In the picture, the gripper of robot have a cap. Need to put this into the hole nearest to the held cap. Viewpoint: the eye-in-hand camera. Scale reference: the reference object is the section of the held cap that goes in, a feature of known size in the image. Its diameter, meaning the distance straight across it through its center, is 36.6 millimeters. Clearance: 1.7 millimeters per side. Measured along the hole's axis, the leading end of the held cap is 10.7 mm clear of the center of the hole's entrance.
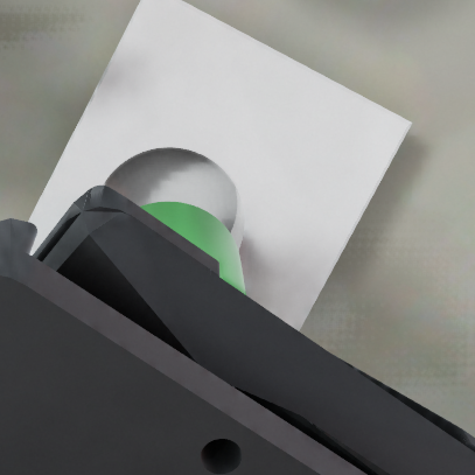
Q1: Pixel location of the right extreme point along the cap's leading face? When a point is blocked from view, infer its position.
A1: (240, 267)
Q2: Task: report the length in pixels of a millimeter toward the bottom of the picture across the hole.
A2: 3.7
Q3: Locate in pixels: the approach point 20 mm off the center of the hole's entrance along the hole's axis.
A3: (168, 239)
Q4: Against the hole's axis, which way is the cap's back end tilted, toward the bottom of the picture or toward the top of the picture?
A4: down
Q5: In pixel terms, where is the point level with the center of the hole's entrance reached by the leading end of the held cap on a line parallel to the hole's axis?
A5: (168, 258)
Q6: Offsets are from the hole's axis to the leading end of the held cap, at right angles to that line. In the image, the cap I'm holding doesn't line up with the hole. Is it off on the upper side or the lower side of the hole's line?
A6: lower
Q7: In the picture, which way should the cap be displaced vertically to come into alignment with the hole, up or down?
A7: Up
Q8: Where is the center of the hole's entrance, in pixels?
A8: (169, 222)
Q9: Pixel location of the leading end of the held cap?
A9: (168, 268)
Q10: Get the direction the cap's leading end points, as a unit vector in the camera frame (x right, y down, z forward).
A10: [-0.04, -0.31, 0.95]
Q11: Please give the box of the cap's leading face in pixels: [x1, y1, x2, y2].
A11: [95, 200, 240, 332]
